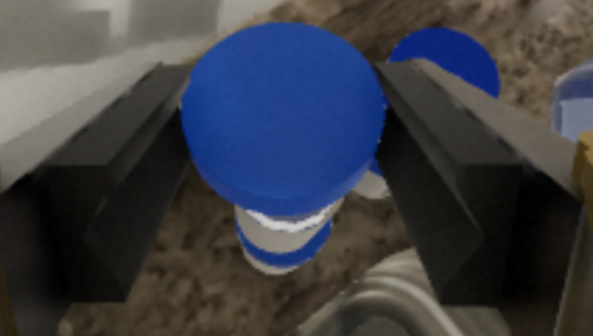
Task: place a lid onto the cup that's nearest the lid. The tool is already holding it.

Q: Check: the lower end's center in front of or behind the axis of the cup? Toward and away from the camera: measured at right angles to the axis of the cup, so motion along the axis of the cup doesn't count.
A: in front

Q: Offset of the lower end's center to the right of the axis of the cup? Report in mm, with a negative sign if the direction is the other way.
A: -5.5
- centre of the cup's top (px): (288, 175)
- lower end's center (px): (282, 125)
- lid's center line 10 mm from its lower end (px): (282, 103)
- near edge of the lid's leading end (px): (258, 213)
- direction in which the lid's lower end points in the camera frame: [0.03, 0.40, 0.92]

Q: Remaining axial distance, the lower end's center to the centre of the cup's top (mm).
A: Hard to tell from this far: about 59 to 80 mm. A closer look would help.
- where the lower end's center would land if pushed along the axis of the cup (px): (266, 204)
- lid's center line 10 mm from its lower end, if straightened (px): (285, 107)
